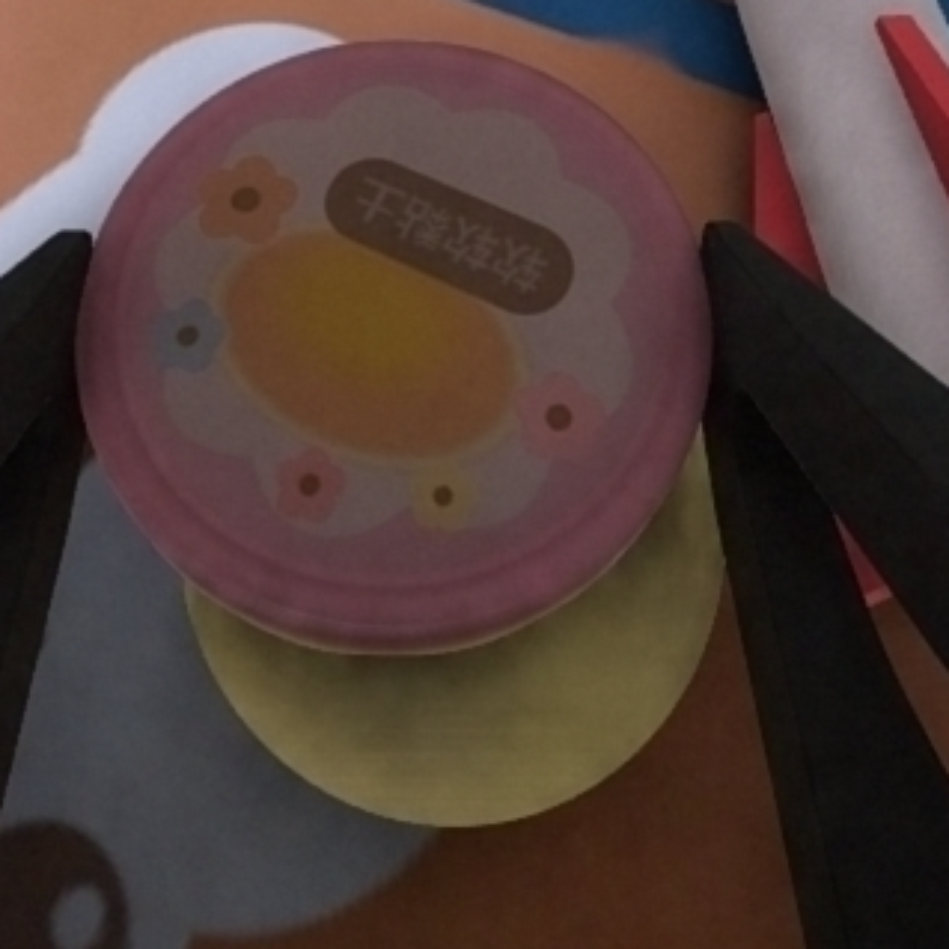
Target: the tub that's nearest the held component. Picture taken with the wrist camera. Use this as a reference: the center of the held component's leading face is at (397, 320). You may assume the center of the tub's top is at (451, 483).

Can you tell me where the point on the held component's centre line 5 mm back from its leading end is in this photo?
(396, 294)

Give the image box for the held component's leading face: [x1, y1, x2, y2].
[97, 86, 692, 659]

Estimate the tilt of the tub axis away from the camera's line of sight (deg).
19 degrees

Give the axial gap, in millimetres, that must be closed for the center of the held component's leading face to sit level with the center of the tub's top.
10 mm

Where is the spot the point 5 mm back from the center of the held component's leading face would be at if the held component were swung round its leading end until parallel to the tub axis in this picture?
(396, 295)

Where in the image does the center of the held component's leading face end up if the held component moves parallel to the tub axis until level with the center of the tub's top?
(398, 363)

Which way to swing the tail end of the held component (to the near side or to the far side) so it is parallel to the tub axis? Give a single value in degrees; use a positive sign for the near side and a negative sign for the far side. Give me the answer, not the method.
1

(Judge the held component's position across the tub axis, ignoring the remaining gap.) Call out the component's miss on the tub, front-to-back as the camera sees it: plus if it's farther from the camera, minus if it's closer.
+12 mm
